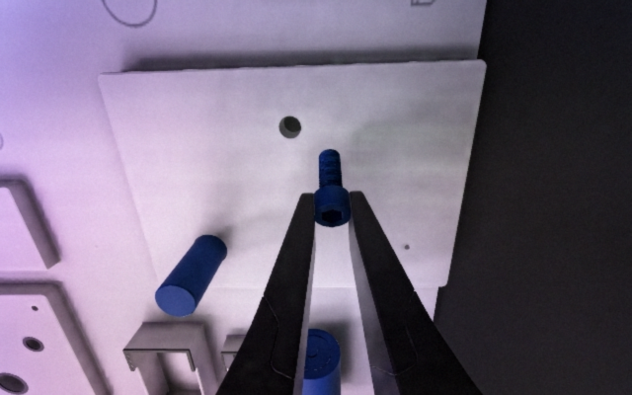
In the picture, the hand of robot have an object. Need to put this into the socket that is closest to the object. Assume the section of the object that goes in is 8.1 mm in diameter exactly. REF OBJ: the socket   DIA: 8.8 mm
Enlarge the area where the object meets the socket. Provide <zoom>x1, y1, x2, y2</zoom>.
<zoom>260, 100, 400, 240</zoom>
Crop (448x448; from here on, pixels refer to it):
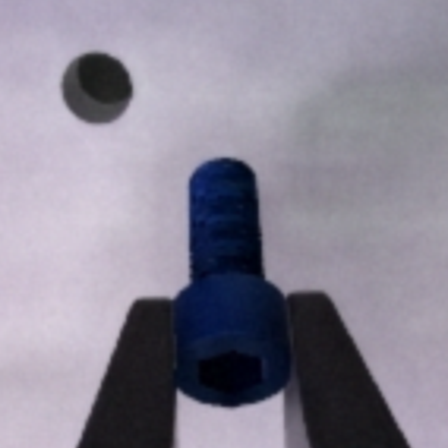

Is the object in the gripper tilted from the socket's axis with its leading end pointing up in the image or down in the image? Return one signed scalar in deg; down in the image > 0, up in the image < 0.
-27

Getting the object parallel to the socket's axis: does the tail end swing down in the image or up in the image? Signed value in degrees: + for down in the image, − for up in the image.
-27

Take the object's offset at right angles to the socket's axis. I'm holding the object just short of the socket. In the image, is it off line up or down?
down

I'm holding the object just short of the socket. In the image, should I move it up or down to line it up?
up

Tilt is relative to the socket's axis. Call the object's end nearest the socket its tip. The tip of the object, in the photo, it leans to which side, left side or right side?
left

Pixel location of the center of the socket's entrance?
(97, 88)

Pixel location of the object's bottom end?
(222, 180)

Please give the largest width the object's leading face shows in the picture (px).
69

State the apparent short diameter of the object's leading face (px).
51

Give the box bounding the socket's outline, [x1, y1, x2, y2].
[62, 52, 131, 122]

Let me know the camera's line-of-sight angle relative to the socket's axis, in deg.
12

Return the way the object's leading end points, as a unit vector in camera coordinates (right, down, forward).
[-0.01, -0.77, 0.64]

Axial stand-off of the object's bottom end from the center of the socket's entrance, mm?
Can't tell exactly from nearly end-on: probably 9 to 22 mm. A look from the side would settle it.

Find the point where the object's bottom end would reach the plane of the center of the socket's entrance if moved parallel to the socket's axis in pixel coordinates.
(221, 156)

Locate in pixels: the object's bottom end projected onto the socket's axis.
(85, 106)
